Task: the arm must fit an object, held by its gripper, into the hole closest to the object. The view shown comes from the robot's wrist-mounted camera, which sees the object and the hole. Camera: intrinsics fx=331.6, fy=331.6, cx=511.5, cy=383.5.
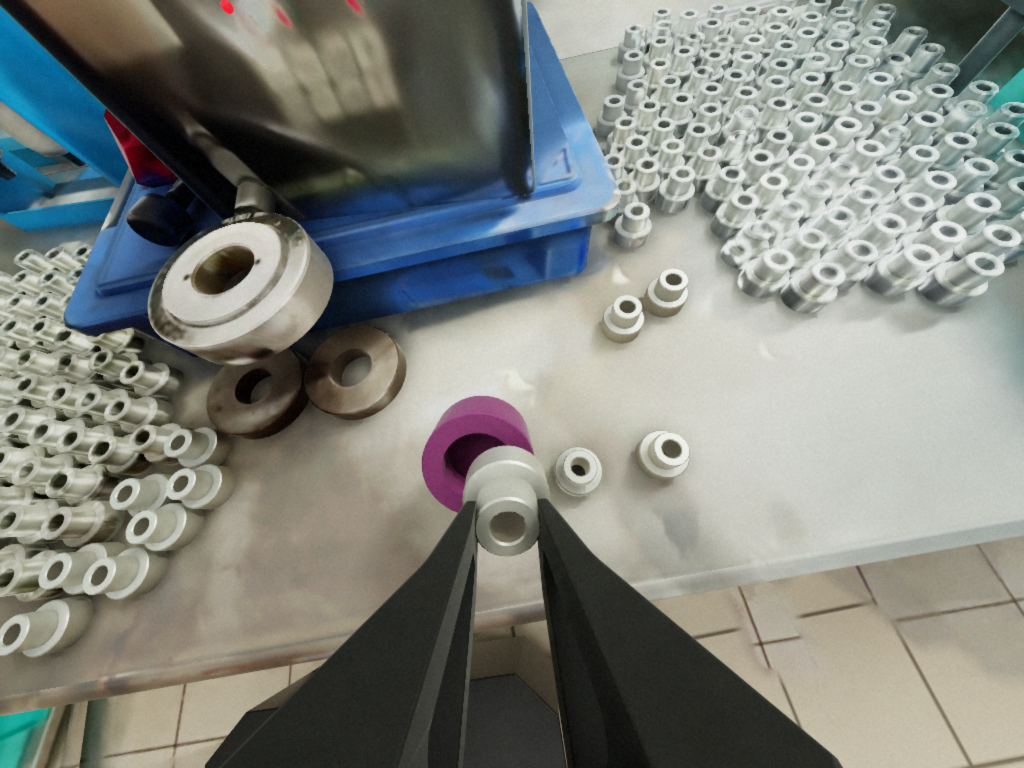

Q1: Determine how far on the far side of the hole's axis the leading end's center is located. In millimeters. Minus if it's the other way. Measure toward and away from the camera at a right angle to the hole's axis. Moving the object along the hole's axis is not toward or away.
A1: -7.1
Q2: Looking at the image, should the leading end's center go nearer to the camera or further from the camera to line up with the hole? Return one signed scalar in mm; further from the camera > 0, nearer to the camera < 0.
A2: +7.1
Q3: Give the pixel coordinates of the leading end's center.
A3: [506, 482]
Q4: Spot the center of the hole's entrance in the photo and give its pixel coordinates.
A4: [478, 467]
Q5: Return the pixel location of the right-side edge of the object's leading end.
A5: [545, 484]
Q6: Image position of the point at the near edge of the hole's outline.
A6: [480, 433]
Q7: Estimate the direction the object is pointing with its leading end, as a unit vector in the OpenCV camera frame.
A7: [-0.04, -0.22, 0.97]
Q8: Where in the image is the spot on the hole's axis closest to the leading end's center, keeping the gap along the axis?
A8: [473, 498]
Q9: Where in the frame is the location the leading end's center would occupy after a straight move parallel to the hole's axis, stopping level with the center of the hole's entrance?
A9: [505, 453]
